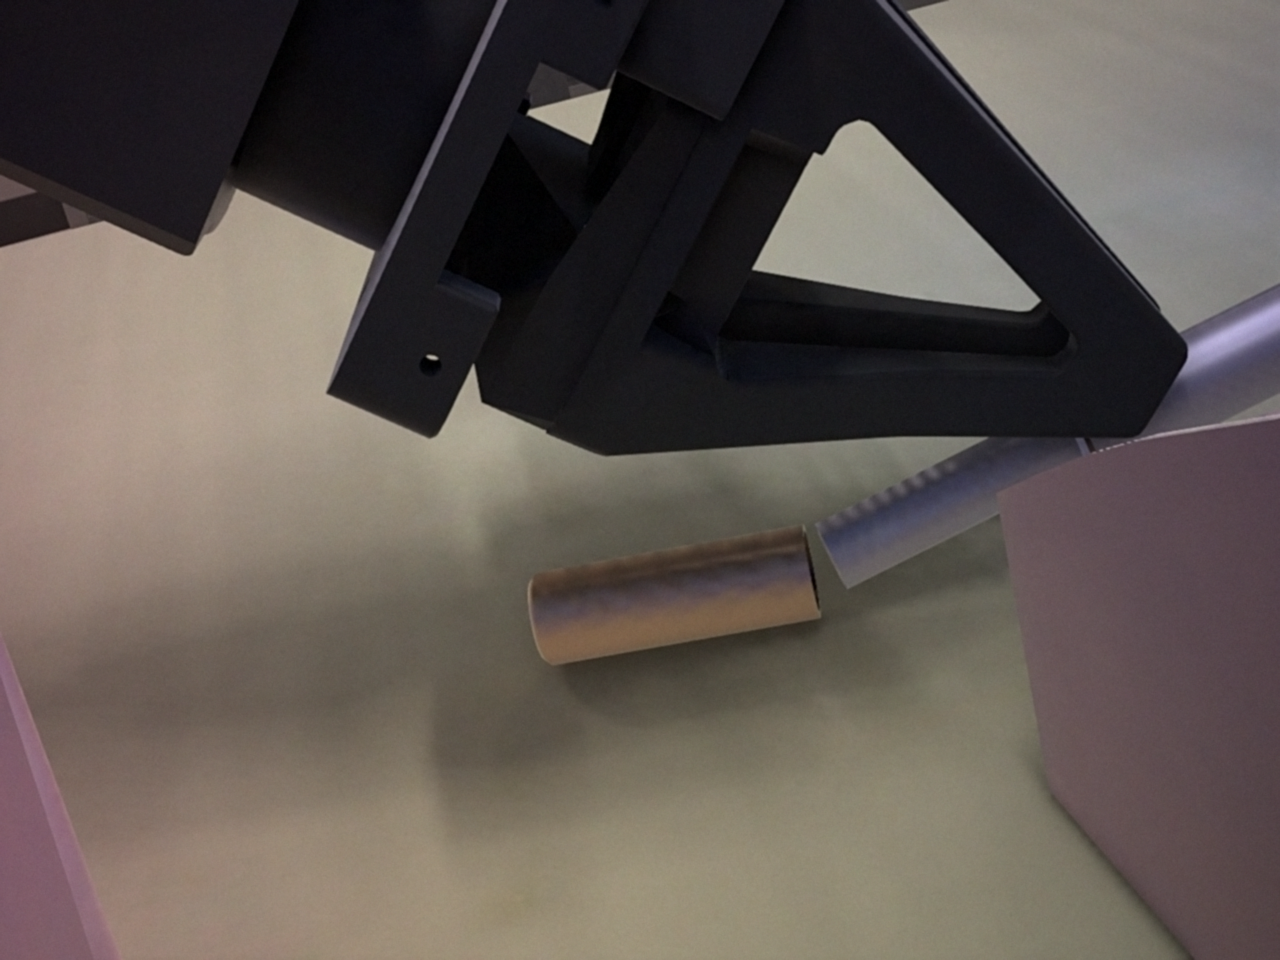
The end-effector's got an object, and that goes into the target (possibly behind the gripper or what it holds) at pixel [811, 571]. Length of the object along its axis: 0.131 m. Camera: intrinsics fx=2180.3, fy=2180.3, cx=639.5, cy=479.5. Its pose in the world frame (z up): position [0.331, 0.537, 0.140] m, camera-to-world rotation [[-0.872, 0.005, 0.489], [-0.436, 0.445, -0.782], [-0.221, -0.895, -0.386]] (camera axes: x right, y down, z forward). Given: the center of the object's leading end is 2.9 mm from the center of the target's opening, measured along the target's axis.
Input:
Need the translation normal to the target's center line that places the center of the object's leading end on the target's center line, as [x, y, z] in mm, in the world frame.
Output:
[0.0, 0.0, -1.6]
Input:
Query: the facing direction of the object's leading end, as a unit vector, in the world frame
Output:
[0.79, 0.57, -0.21]
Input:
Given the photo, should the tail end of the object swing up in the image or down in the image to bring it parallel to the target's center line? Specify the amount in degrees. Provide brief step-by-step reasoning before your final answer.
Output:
Leading end at (830, 556)
50 mm back along its center line: (1158, 395)
If it were straight, that would be at (1196, 491)
The difference has a component of 102.2 px up in the image
At about 7.36 px/mm, that's 102.2 / 7.36 = 13.9 mm
Its tail end leans asin(13.9 / 50) = 16° that way, so its leading end points down in the image
So: Down, 16°
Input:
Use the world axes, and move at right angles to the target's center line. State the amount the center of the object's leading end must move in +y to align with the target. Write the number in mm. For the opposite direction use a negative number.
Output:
0.0
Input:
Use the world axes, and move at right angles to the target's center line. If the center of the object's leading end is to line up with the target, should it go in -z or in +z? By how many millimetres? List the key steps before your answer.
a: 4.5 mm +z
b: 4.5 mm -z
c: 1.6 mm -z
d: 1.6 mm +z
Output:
Move down in the image ≈ 1.4 mm, along [-0.17, 0.40, -0.90]
Move away from the camera ≈ 0.7 mm, along [0.37, -0.82, -0.44]
z: 1.4 × -0.9 + 0.7 × -0.44 = -1.6 mm
So: c
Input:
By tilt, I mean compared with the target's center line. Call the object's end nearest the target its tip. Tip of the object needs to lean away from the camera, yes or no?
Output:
Yes
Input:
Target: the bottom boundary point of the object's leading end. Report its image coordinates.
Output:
(846, 589)
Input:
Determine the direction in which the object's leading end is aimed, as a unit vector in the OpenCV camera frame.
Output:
[-0.90, 0.44, 0.02]
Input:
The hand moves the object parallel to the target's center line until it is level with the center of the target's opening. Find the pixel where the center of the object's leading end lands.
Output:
(809, 560)
